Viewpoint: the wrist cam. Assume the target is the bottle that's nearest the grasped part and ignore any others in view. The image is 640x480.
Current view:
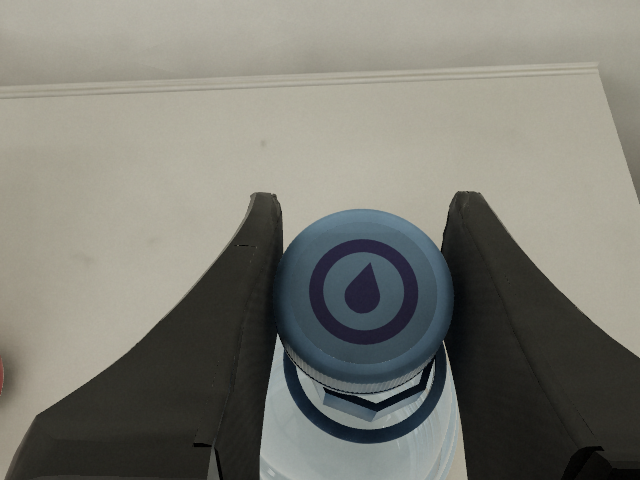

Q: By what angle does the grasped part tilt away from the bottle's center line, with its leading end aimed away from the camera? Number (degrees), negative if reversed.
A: 6

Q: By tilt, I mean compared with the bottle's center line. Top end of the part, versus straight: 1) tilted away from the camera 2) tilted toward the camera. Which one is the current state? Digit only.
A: 2

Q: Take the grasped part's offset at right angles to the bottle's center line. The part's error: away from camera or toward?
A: Away from the camera.

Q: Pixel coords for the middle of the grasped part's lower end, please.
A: (360, 309)

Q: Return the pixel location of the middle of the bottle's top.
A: (371, 342)

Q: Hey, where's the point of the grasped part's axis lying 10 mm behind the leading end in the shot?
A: (362, 295)

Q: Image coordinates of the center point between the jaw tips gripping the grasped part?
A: (360, 243)

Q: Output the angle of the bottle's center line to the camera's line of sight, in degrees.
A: 18°

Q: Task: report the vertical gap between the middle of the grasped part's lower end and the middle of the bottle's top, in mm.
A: 3.2 mm

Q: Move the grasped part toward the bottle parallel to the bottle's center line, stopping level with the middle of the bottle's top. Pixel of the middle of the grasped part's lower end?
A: (358, 315)

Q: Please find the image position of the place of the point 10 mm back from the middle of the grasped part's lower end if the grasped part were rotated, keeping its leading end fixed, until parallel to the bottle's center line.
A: (365, 290)
